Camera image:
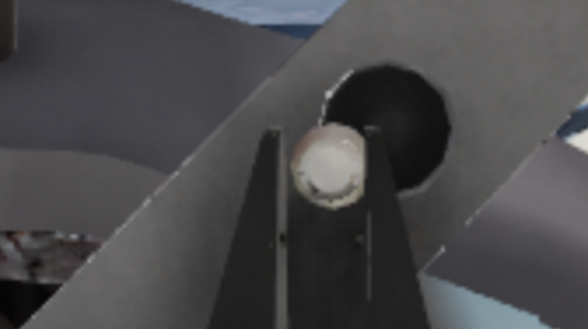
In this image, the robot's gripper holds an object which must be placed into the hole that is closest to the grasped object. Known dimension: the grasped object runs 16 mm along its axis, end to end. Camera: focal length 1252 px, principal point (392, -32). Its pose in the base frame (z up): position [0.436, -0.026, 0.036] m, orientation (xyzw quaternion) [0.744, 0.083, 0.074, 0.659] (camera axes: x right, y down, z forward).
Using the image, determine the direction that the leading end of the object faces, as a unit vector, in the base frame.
[0.19, -0.98, 0.01]
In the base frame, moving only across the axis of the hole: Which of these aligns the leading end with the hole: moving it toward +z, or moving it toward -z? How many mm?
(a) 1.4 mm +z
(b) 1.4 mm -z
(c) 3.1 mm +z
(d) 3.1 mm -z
d
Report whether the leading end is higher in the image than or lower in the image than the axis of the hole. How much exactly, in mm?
3.1 mm lower
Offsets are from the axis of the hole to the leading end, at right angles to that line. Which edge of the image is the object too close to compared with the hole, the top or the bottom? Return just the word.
bottom
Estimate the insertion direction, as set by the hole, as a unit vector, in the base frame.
[0.19, -0.98, 0.00]
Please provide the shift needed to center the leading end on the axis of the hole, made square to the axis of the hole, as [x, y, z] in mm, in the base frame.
[4.9, 1.0, -3.1]
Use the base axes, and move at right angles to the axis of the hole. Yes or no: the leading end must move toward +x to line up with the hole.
yes
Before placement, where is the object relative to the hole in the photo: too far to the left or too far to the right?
It's too far to the left.
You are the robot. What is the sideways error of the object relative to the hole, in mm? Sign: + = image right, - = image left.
-5.0 mm
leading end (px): (333, 164)
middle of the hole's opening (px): (388, 129)
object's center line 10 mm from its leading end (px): (331, 167)
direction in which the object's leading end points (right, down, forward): [-0.03, 0.13, 0.99]
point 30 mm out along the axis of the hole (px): (400, 132)
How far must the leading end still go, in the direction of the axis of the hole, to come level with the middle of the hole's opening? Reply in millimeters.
Unclear from nearly end-on: about 0 to 9 mm. A look from the side would settle it.
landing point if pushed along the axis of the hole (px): (334, 163)
